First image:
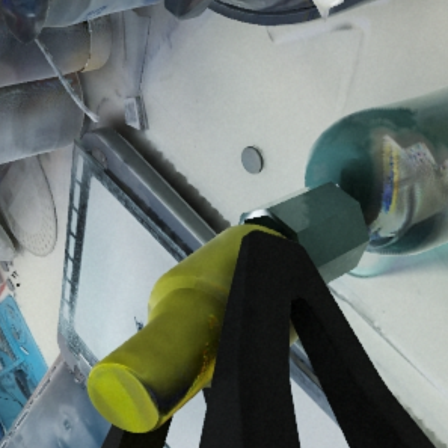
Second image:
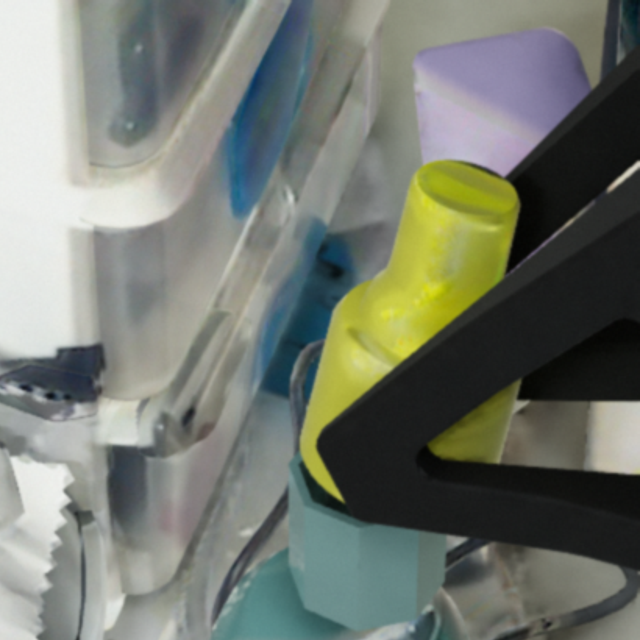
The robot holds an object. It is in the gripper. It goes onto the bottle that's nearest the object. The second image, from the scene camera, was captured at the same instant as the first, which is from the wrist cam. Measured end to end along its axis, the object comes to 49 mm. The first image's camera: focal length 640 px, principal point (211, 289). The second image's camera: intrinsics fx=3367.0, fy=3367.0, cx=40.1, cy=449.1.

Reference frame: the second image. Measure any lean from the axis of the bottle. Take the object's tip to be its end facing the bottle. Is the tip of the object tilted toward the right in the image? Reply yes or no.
no
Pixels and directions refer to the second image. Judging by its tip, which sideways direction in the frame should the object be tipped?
Right
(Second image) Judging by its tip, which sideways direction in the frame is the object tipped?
Left
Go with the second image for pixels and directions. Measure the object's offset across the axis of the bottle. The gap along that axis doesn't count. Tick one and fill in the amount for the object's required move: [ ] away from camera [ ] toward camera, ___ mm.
Away from camera, 2.4 mm
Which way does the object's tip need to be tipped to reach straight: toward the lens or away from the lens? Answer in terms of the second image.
Away from the lens, by 8.4°.
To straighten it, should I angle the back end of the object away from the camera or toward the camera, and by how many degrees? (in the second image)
Toward the camera, 8.4 degrees
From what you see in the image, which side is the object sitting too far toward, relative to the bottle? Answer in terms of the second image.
The right
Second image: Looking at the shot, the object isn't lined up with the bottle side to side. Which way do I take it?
Left
